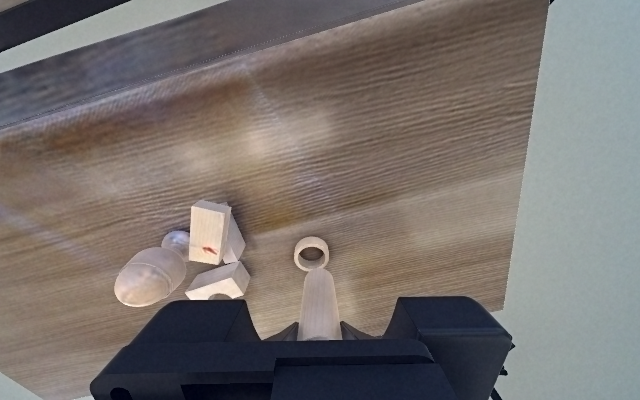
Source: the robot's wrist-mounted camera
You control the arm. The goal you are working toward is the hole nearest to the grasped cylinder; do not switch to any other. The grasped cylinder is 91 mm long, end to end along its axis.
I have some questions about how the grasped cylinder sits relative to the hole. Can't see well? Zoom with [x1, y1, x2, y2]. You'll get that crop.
[210, 200, 410, 400]
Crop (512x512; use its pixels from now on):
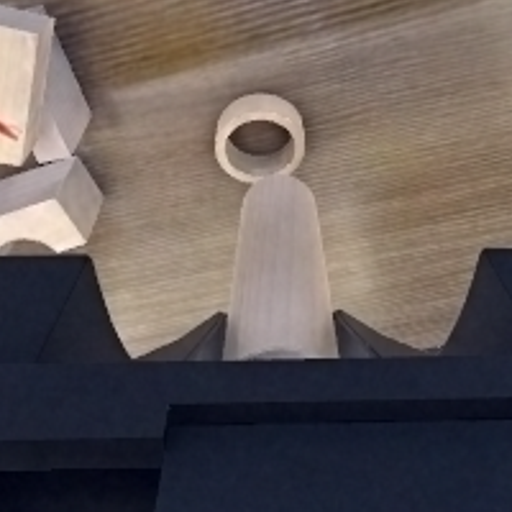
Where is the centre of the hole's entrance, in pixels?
[260, 148]
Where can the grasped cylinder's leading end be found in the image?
[279, 209]
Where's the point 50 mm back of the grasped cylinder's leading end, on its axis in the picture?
[279, 290]
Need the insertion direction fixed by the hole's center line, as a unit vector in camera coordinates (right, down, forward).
[-0.04, -0.39, 0.92]
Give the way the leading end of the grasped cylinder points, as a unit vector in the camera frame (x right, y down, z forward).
[-0.01, -0.10, 1.00]
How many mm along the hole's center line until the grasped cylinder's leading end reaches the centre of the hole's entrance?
32.9 mm
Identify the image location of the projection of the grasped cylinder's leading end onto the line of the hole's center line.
[260, 202]
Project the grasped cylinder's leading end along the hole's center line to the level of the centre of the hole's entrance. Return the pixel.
[276, 155]
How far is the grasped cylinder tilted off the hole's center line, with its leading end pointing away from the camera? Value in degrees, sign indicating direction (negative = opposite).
17.4
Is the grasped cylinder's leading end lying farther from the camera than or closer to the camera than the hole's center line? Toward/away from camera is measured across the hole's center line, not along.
farther
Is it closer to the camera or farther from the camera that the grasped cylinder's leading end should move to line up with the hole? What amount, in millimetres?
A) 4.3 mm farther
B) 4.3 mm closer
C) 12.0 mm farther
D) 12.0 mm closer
B
